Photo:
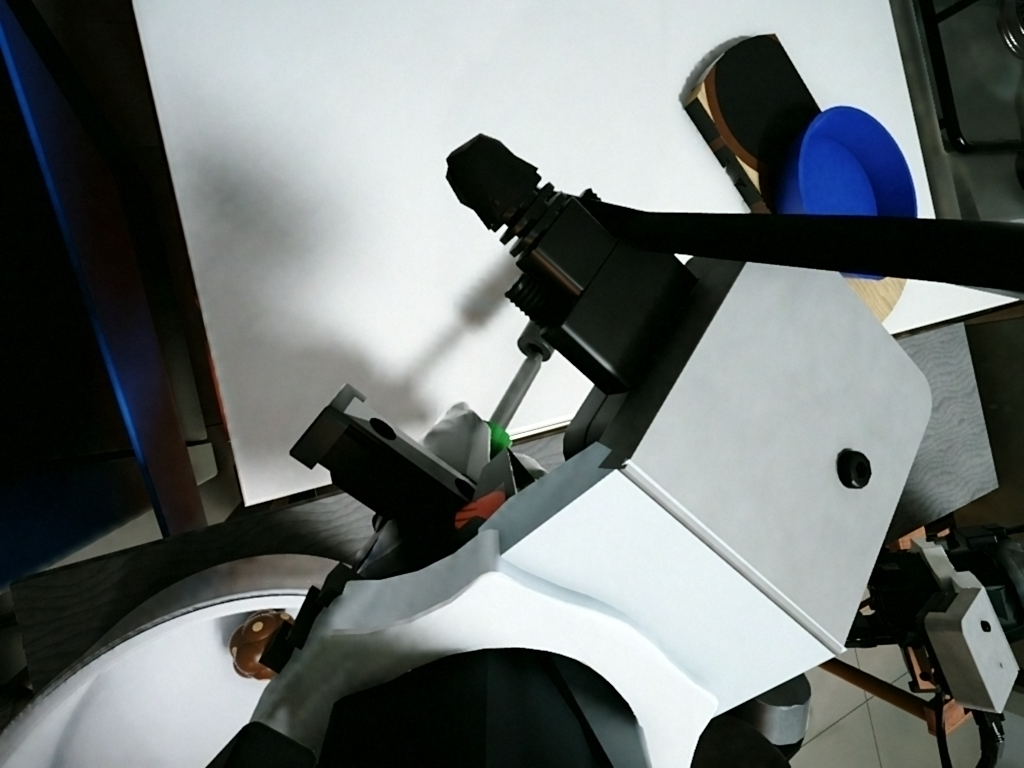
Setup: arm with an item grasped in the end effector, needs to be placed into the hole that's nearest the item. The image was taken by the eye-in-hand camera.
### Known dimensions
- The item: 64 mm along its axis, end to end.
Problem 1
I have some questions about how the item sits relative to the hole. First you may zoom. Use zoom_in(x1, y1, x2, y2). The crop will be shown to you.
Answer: zoom_in(490, 320, 590, 420)
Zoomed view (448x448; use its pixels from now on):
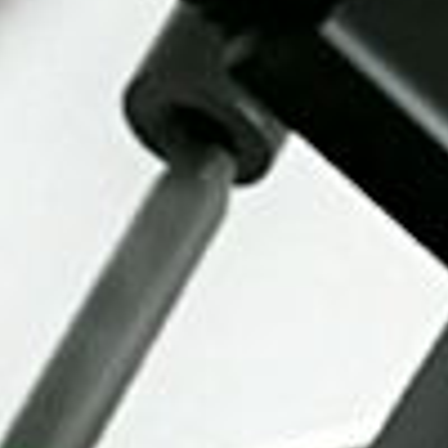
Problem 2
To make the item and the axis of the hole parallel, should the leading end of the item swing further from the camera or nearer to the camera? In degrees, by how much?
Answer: 0 degrees
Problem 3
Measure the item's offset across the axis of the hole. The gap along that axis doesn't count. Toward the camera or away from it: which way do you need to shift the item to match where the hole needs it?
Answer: Away
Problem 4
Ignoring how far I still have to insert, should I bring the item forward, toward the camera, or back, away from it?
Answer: I should bring it back.
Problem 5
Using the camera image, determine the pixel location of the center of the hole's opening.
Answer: (195, 134)
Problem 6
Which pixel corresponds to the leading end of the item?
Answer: (215, 153)
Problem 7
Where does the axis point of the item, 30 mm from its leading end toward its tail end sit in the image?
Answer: (62, 418)
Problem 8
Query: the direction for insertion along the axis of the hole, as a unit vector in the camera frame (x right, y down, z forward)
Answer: [0.44, -0.77, 0.46]
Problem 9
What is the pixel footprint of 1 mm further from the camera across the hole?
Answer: 5.8
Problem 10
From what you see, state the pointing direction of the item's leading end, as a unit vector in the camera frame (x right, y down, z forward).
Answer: [0.45, -0.77, 0.45]
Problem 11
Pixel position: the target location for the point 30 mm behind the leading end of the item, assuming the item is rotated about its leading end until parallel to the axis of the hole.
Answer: (66, 418)
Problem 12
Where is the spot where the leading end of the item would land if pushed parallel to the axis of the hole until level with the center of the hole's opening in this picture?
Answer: (223, 138)
